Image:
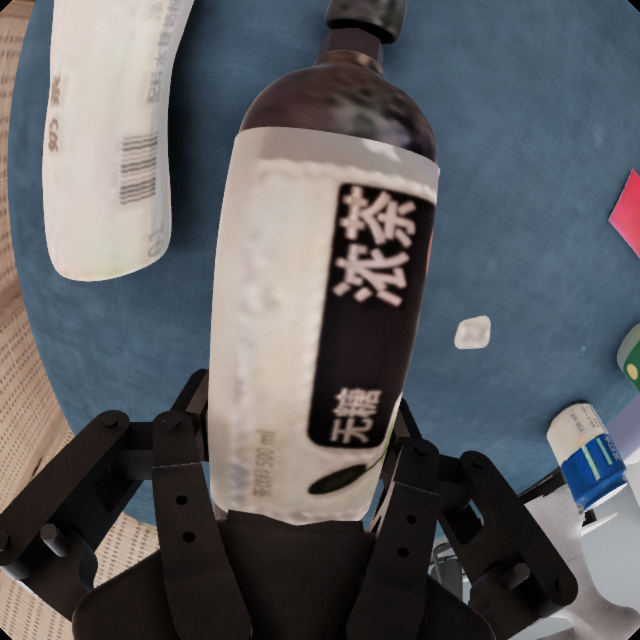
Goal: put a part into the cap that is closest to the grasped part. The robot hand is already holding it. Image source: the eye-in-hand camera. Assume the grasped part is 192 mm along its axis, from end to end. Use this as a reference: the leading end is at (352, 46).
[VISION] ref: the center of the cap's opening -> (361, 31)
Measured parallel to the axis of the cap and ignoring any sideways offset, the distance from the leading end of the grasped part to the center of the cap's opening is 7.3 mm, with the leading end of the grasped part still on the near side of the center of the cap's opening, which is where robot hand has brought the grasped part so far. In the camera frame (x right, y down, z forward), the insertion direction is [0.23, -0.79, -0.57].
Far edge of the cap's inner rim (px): (358, 40)
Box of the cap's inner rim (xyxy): [328, 18, 394, 43]
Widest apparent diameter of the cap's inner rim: 67 px
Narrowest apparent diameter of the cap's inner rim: 19 px
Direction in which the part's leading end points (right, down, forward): [0.14, -0.97, -0.20]
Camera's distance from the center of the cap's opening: 13.0 cm
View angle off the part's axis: 50°
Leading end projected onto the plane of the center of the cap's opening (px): (357, 30)
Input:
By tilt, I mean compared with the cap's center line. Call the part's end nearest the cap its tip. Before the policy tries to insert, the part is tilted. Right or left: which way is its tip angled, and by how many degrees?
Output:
Left, 5 degrees
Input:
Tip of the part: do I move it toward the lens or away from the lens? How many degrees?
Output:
Toward the lens, 24°
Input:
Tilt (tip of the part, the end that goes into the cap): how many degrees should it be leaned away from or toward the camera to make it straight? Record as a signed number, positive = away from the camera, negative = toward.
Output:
-24°
